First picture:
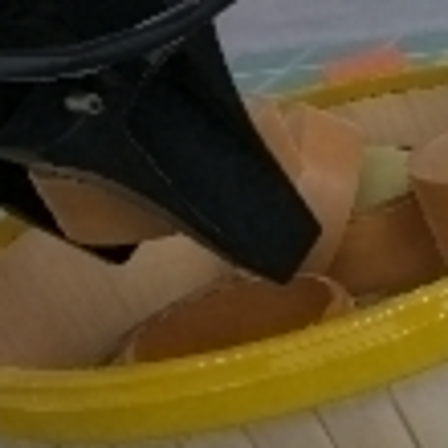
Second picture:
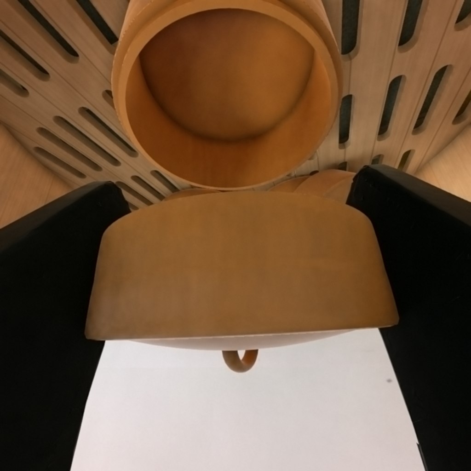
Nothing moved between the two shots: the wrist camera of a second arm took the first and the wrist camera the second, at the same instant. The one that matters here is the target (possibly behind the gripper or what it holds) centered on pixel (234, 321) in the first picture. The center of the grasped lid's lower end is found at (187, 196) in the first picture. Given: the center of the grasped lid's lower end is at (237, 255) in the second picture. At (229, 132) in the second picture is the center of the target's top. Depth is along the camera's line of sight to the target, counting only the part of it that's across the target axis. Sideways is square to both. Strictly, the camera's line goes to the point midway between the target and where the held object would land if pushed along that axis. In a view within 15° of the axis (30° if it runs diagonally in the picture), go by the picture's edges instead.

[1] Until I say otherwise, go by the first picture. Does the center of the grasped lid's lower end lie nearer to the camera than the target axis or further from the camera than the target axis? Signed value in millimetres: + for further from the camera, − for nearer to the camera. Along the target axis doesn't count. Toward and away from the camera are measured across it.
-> 4
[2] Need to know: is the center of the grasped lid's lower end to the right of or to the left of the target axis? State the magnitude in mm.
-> 6 mm right
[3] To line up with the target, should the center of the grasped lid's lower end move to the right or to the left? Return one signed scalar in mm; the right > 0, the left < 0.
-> -6
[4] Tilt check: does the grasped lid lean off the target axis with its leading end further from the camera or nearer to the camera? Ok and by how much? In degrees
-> 1° nearer
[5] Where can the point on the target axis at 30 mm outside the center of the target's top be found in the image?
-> (176, 225)
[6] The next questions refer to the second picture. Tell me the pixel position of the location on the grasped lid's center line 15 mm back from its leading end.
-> (240, 316)
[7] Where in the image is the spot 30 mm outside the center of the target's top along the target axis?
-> (233, 226)
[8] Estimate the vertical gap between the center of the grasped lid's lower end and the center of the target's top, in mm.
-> 35
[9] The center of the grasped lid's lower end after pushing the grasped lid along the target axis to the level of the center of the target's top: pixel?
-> (233, 151)
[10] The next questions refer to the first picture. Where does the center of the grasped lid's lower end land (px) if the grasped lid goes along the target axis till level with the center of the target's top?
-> (253, 308)
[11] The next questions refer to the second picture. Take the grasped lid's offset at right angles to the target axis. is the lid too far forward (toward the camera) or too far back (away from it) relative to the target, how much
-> too far back, 7 mm
